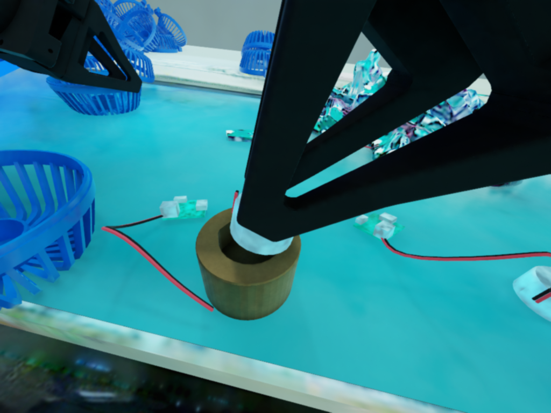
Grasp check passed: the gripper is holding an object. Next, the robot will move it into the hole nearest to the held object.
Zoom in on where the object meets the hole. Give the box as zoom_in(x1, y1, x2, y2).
zoom_in(190, 180, 360, 350)
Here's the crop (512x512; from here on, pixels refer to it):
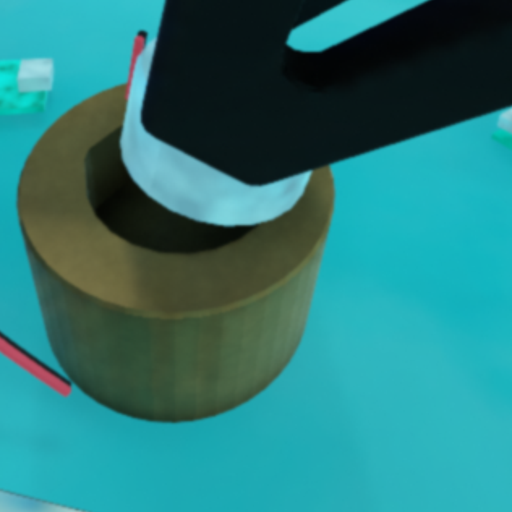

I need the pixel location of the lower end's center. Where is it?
(216, 152)

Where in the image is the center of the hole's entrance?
(180, 172)

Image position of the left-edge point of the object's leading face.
(120, 136)

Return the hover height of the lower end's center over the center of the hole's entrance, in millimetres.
3.4

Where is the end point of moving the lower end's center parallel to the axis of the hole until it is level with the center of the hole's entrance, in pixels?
(215, 170)

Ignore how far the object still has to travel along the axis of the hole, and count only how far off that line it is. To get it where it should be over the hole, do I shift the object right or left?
left

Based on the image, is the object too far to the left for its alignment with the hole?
No

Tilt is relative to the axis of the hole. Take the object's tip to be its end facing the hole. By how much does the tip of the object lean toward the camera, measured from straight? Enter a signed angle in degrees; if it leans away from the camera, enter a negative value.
4°

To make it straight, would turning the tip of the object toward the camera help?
No

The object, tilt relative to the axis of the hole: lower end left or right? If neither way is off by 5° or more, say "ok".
left

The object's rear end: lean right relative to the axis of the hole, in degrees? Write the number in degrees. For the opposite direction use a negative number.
11

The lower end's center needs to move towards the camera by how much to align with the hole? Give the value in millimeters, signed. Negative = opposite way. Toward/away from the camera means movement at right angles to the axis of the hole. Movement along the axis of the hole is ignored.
0.4

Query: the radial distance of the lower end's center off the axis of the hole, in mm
4.5
